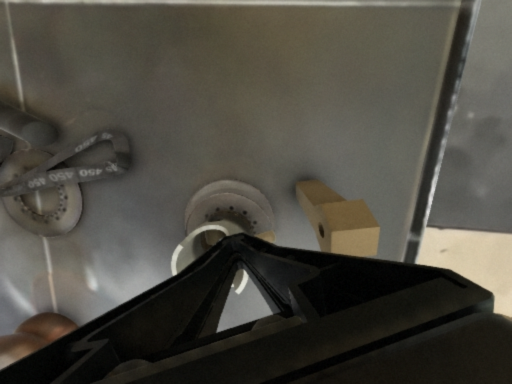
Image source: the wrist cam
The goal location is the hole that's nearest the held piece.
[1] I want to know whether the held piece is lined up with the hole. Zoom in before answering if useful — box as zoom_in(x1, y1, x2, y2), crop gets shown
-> zoom_in(230, 170, 340, 280)
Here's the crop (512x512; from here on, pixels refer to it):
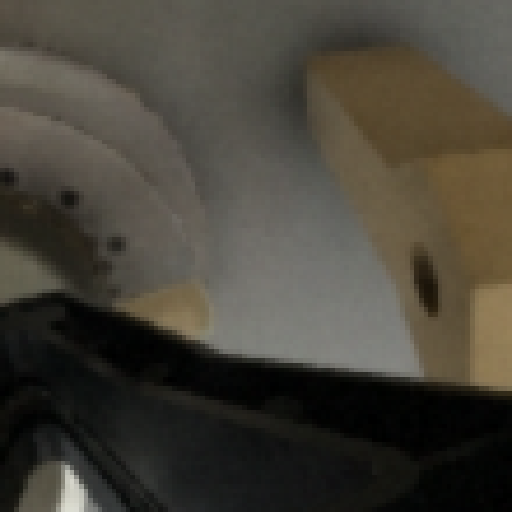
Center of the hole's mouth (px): [424, 278]
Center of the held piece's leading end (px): [205, 306]
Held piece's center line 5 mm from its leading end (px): [168, 318]
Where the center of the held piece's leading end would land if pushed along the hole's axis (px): [426, 283]
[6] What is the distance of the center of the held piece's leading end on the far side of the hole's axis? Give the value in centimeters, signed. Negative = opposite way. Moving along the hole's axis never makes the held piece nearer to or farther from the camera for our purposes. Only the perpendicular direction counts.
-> -0.04
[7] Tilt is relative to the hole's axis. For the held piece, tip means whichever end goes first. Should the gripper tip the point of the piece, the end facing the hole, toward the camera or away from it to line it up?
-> Toward the camera
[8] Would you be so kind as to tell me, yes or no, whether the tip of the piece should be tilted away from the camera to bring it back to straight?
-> No
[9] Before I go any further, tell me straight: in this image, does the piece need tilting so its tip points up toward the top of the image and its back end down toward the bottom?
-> No
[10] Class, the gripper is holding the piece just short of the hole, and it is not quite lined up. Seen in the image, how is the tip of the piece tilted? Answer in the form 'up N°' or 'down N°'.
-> up 11°
